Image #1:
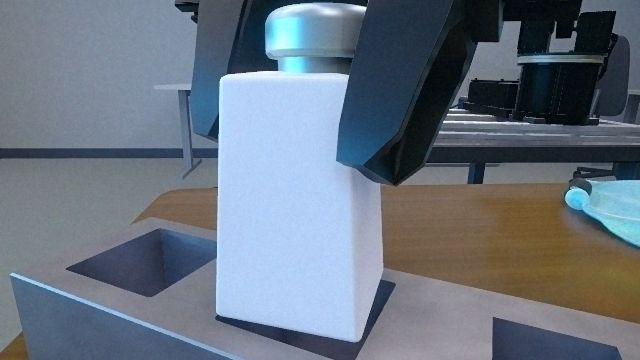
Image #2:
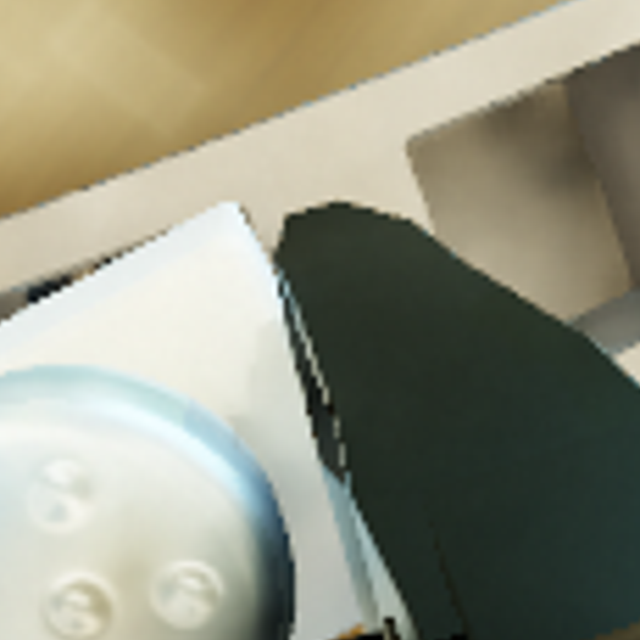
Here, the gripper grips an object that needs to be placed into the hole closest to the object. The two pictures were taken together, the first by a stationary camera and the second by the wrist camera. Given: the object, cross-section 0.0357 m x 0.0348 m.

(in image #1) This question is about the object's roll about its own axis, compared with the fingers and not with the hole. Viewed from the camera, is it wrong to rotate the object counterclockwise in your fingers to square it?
Yes
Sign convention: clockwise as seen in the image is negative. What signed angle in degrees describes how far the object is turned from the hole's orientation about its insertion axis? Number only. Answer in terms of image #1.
8
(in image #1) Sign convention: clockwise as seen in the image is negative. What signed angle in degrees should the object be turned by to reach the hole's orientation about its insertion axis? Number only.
-8
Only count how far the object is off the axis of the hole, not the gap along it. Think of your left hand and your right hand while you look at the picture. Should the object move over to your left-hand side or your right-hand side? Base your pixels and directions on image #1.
It should move over to the right-hand side.
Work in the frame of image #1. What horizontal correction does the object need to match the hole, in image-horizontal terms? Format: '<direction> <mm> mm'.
right 1.1 mm
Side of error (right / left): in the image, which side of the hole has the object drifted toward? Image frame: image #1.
Left
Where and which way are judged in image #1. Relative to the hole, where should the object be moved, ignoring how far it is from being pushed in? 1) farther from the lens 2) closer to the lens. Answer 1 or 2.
2
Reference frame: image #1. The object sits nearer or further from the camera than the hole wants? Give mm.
Further, 1.9 mm.
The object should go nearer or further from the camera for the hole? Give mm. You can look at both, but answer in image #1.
Nearer, 1.9 mm.
